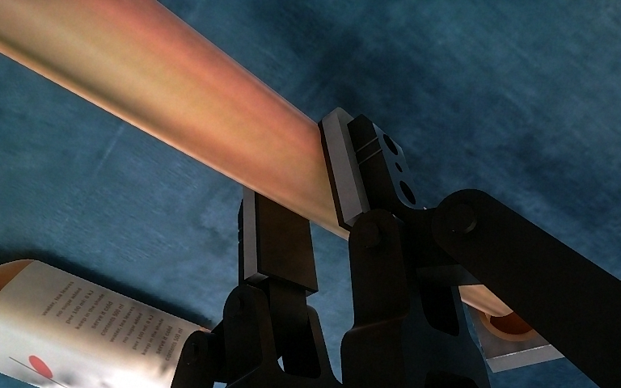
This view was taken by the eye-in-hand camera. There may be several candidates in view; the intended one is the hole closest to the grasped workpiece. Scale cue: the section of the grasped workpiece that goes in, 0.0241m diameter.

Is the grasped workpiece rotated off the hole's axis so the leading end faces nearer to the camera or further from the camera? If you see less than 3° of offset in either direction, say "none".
none
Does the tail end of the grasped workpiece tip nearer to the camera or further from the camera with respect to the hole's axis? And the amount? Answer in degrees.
nearer, 1°
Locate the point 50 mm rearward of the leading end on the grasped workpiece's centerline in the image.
[455, 266]
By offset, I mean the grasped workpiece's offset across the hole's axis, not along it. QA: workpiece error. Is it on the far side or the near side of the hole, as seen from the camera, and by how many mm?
Far side, 6 mm
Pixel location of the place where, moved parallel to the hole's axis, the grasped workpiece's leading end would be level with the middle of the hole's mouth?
[498, 297]
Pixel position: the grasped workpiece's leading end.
[497, 294]
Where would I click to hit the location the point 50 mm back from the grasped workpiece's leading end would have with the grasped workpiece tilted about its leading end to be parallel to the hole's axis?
[486, 257]
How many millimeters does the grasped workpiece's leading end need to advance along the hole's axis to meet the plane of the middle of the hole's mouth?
5 mm
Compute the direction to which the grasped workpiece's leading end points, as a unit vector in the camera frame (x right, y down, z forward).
[0.66, 0.40, 0.63]
